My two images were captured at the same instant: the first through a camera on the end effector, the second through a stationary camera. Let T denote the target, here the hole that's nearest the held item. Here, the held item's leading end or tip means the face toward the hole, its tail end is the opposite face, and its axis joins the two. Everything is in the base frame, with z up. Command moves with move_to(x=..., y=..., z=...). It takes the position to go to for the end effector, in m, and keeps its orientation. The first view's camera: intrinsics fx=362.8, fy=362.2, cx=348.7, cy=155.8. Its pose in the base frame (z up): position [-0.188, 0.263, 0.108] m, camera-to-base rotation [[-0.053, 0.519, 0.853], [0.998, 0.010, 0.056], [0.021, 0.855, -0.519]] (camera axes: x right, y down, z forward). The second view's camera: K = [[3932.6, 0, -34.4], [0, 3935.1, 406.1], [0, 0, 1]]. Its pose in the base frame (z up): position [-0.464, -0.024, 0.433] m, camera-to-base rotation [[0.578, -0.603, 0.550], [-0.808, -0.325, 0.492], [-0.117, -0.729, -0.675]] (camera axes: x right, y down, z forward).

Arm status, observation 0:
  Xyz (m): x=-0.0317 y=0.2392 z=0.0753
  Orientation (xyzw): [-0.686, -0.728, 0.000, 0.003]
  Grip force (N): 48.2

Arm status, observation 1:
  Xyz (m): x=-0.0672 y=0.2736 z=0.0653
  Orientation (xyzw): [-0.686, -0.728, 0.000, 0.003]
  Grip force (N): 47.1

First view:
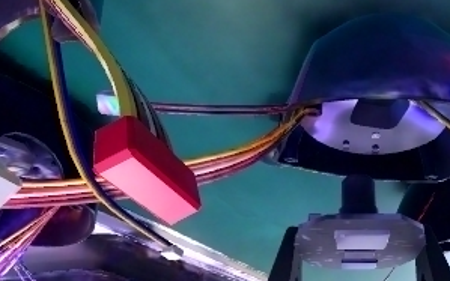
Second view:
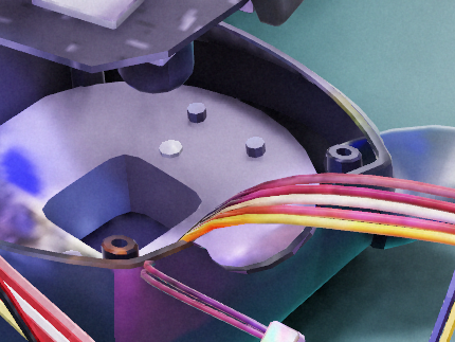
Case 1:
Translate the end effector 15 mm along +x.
move_to(x=-0.0522, y=0.2736, z=0.0653)
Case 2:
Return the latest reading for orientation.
[-0.686, -0.728, 0.000, 0.003]
